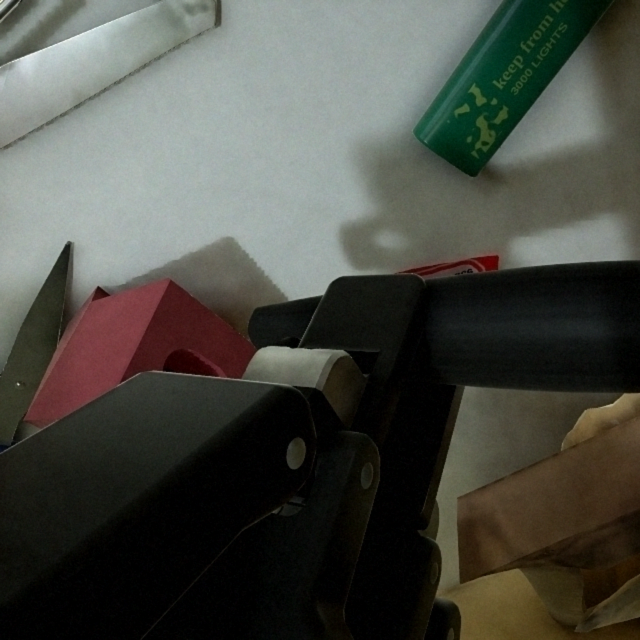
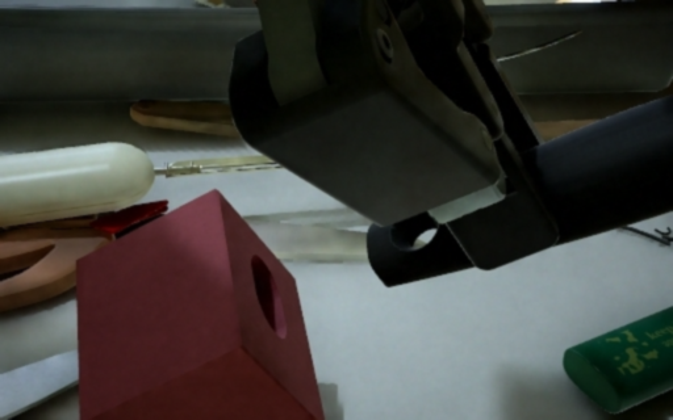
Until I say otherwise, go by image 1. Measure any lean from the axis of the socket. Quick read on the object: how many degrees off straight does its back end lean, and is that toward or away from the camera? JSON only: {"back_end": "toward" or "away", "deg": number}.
{"back_end": "away", "deg": 7.0}

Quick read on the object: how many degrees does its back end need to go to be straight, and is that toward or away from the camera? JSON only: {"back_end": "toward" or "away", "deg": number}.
{"back_end": "toward", "deg": 7.0}

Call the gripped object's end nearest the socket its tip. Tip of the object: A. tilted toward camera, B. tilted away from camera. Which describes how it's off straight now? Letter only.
A

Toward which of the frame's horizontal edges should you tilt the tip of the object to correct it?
Toward the bottom edge

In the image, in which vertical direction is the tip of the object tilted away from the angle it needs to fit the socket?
Up

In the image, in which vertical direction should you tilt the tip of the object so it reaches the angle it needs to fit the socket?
Down

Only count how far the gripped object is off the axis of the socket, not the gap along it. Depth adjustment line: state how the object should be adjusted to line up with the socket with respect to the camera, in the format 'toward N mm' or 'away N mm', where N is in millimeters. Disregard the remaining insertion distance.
toward 1.5 mm

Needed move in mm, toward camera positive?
1.5 mm

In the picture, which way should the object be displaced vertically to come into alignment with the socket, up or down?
Down

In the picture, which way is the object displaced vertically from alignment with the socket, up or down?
Up

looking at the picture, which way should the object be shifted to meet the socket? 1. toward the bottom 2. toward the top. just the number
1
